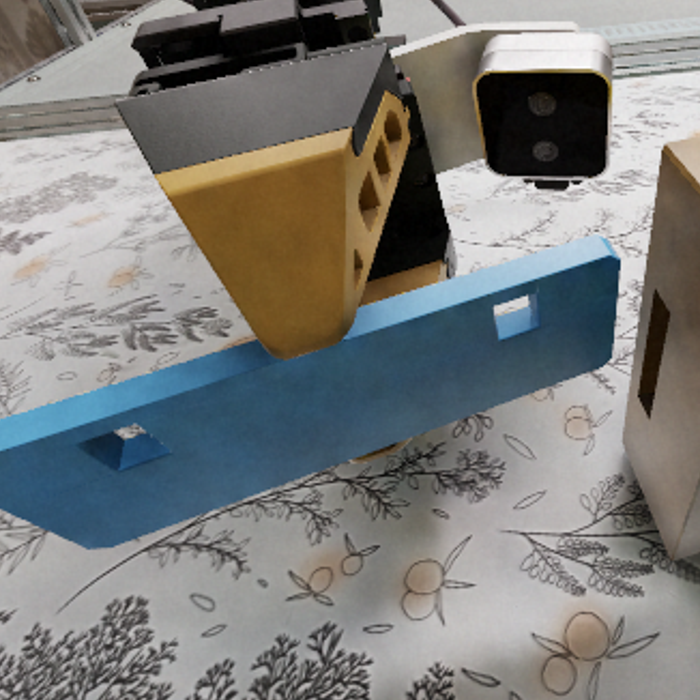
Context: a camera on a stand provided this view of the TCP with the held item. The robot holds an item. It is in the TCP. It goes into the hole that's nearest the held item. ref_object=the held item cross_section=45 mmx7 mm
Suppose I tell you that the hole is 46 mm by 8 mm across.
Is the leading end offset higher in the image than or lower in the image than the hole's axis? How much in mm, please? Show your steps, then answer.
Leading end at [610, 303], hole at [651, 359]
Gap along the axis ≈ 9.1 mm
Pushed straight in, it lands at [645, 294]
Its miss has a component of 64.7 px up in the image
Scale that way ≈ 4.17 px/mm
Offset = 64.7 / 4.17 = 15.5 mm
Answer: Higher, 15.5 mm
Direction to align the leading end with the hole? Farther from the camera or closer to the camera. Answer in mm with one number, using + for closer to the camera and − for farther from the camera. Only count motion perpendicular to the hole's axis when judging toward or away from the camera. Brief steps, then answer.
Leading end at [610, 303], hole at [651, 359]
Gap along the axis ≈ 9.1 mm
Pushed straight in, it lands at [645, 294]
Its miss has a component of 12.5 px closer to the camera
Scale that way ≈ 1.33 px/mm
Offset = 12.5 / 1.33 = 9.4 mm
Answer: -9.4
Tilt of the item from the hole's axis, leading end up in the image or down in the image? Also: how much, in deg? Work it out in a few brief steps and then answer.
Leading end at [610, 303]
50 mm back along its center line: [405, 373]
If it were straight, that would be at [401, 353]
The difference has a component of 20.1 px down in the image
At about 4.59 px/mm, that's 20.1 / 4.59 = 4.4 mm
Its tail end leans asin(4.4 / 50) = 5° that way, so its leading end points up in the image
Answer: Up, 5 degrees
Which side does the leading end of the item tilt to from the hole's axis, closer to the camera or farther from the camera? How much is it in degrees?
Farther, 1 degree
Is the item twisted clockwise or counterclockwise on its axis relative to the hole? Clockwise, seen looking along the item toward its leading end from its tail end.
Clockwise
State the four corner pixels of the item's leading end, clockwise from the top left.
[607, 233], [622, 256], [612, 361], [601, 339]
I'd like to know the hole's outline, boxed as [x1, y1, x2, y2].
[637, 287, 670, 421]
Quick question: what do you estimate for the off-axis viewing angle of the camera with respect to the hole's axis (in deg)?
72 degrees
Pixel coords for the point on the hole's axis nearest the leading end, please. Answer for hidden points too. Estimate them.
[618, 368]
